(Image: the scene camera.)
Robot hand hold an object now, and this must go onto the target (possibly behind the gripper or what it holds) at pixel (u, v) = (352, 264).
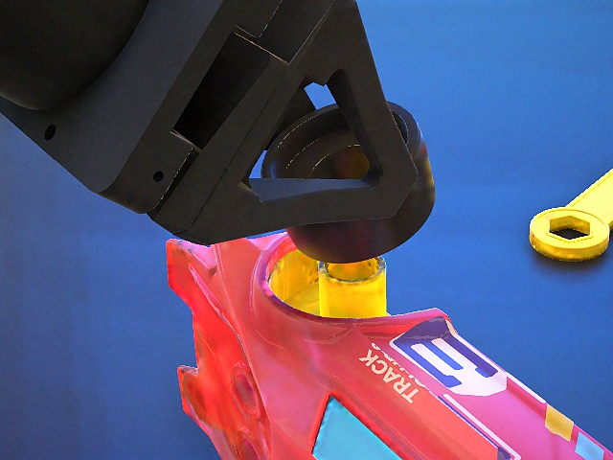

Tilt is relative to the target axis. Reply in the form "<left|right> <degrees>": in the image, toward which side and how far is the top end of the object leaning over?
left 16
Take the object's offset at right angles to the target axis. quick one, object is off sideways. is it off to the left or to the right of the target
to the right
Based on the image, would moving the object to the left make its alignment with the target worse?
No
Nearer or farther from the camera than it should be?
farther
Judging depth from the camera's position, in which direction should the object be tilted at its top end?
Away from the camera's position
